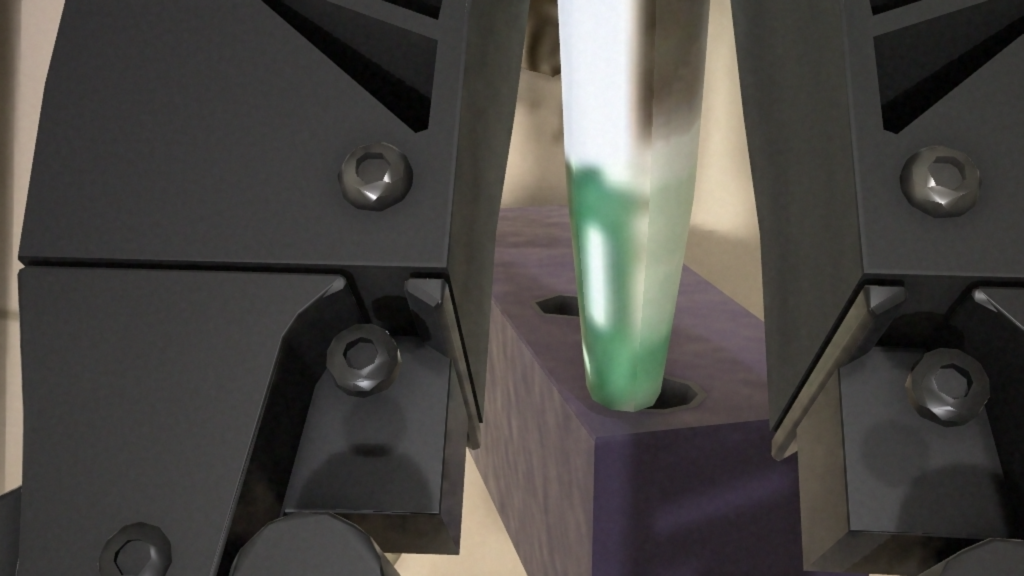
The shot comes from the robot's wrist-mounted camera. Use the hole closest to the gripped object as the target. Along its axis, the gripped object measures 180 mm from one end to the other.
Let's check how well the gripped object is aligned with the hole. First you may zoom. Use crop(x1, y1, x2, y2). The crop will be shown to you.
crop(350, 50, 850, 550)
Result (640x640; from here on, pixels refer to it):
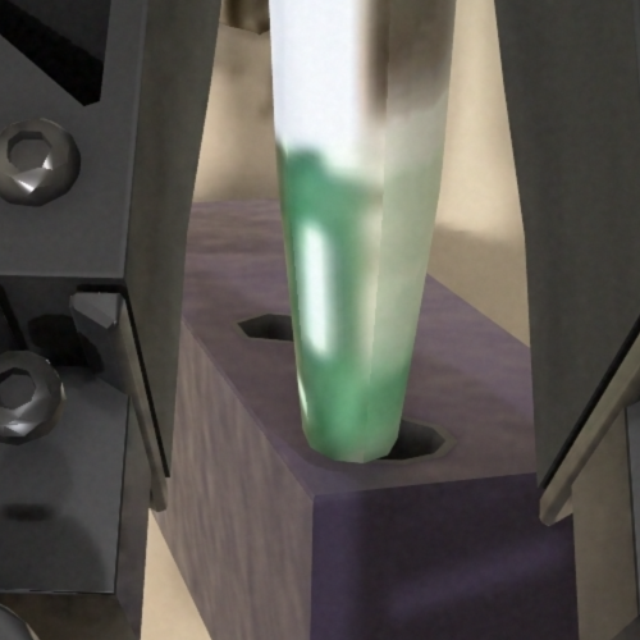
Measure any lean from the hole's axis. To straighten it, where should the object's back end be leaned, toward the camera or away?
It should be leaned away from the camera.
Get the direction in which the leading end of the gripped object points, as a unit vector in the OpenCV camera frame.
[0.05, 0.76, 0.65]
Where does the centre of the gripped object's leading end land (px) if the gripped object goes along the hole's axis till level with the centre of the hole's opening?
[349, 461]
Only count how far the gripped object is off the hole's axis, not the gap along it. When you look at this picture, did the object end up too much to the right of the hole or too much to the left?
left
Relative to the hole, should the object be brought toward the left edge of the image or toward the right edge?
It should be brought toward the right edge.
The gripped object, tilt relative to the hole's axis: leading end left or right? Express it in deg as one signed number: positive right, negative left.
0.0
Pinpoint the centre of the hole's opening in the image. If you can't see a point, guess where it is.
[382, 438]
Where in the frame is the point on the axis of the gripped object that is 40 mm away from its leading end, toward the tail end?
[358, 88]
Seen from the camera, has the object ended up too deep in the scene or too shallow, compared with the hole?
Too shallow
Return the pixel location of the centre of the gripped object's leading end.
[350, 437]
